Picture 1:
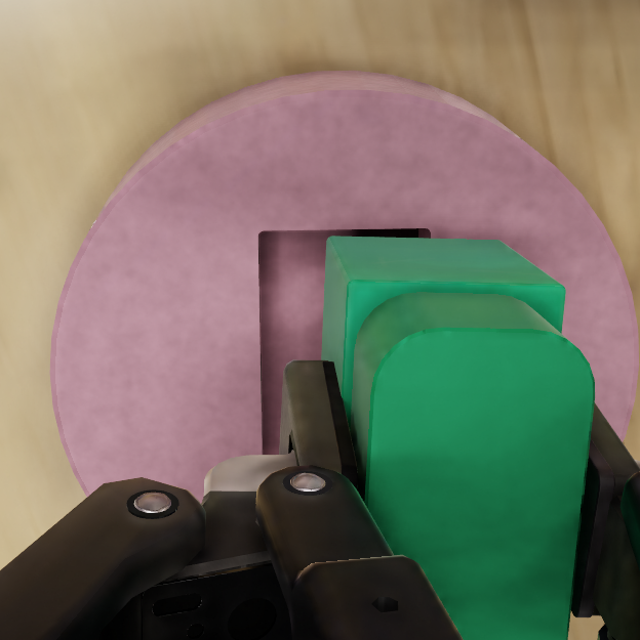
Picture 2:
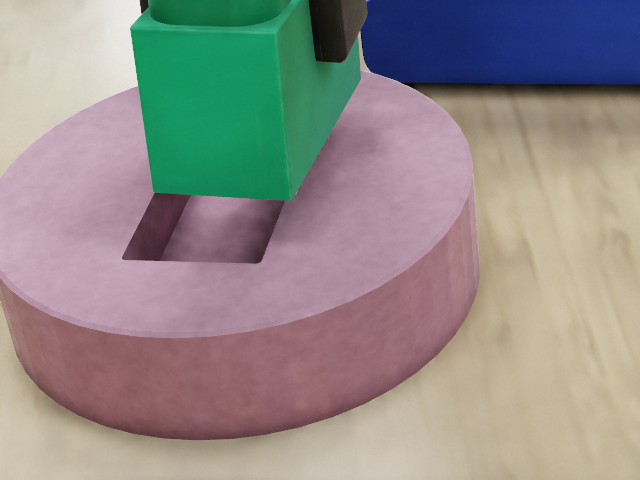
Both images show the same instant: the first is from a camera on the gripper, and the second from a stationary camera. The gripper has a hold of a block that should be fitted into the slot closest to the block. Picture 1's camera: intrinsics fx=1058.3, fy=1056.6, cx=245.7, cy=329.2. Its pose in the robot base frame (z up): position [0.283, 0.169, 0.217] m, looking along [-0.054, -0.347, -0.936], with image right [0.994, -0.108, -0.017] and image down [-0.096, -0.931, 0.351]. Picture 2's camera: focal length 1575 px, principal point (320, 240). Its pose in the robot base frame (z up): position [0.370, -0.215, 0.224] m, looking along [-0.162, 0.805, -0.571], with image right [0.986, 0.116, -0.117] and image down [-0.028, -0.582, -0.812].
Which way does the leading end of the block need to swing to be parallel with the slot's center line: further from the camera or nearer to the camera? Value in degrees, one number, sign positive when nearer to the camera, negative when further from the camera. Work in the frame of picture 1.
6

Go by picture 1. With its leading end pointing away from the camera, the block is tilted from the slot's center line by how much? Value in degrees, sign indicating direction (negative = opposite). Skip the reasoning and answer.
6

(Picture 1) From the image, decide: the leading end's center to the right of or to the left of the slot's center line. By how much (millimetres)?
10 mm right

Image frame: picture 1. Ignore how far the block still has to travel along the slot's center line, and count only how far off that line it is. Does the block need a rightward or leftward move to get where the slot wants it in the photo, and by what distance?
Leftward, 10 mm

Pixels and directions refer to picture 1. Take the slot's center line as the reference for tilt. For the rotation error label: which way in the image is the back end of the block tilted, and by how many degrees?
Right, 3°

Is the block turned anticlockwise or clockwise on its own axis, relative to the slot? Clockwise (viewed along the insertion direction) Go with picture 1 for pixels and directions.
Clockwise

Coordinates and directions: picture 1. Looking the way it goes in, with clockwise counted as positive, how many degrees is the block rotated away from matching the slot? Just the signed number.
+3
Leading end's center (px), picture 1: (404, 407)
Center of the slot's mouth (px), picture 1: (342, 387)
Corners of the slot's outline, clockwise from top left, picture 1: (257, 230), (431, 228), (418, 529), (263, 530)
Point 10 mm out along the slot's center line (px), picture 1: (346, 409)
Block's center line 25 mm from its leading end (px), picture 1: (427, 458)
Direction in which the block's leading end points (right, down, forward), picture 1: [0.00, -0.25, 0.97]
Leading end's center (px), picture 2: (263, 132)
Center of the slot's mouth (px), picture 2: (226, 180)
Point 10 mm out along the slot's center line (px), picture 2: (219, 144)
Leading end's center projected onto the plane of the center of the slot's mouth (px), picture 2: (270, 178)
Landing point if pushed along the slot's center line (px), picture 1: (396, 380)

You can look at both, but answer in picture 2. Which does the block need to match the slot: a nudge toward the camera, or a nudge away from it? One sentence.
It needs a nudge away from the camera.

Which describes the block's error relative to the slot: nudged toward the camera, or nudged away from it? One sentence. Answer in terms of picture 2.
It's nudged toward the camera.

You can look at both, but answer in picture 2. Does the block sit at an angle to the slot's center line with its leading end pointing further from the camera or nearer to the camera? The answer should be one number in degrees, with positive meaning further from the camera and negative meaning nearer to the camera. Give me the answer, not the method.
-5
